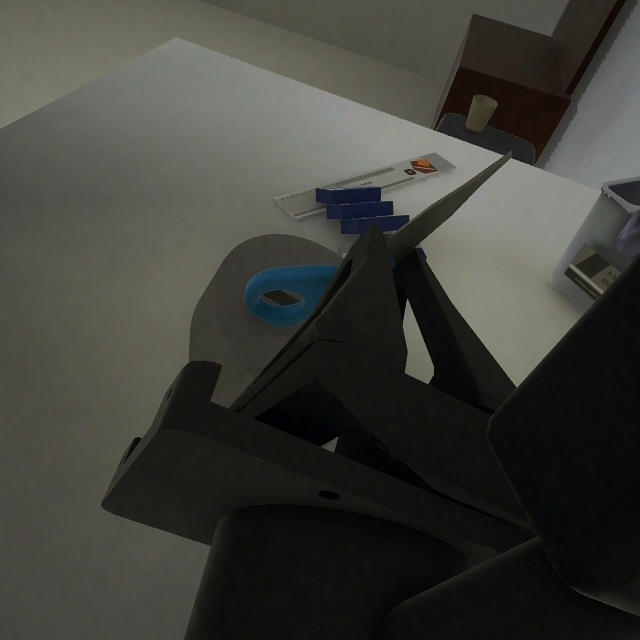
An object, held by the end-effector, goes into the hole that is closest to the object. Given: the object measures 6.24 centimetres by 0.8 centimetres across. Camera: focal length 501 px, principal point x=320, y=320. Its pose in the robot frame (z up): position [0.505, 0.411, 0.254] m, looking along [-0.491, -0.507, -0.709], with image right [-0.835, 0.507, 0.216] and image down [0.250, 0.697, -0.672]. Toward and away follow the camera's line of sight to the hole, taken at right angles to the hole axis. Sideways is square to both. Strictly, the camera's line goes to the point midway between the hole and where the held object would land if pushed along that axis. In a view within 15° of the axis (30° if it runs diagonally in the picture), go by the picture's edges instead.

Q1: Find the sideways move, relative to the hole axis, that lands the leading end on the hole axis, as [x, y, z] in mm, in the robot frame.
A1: [-24.4, -10.6, -2.2]

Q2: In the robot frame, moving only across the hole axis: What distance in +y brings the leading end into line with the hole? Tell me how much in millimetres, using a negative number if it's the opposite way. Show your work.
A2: Move right ≈ 2.7 mm, along [-0.44, 0.84, -0.32]
Move away from the camera ≈ 26.5 mm, along [-0.87, -0.48, -0.05]
y: 2.7 × 0.84 + 26.5 × -0.48 = -10.5 mm
So: -10.5

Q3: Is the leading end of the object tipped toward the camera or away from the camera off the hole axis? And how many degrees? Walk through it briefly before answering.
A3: Leading end at x=295, y=328
50 mm back along its center line: x=348, y=285
If it were straight, that would be at x=353, y=266
The difference has a component of 15.3 px toward the camera
At about 1.6 px/mm, that's 15.3 / 1.6 = 9.6 mm
Its back end leans asin(9.6 / 50) = 11° that way, so its leading end points away from the camera
So: 11 degrees away

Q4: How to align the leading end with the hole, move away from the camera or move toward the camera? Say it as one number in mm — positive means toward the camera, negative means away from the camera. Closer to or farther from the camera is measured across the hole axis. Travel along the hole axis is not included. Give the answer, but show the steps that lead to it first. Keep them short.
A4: Leading end at x=295, y=328, hole at x=314, y=316
Gap along the axis ≈ 11.8 mm
Pushed straight in, it lands at x=284, y=340
Its miss has a component of 38.5 px toward the camera
Scale that way ≈ 1.45 px/mm
Offset = 38.5 / 1.45 = 26.6 mm
So: -26.6

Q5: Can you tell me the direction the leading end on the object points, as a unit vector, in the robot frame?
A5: [0.06, -0.40, -0.91]

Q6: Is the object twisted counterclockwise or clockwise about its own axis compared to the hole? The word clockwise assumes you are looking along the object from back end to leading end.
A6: Counterclockwise
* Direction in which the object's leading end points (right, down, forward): [-0.45, 0.35, 0.82]
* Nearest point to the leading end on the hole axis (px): x=326, y=304
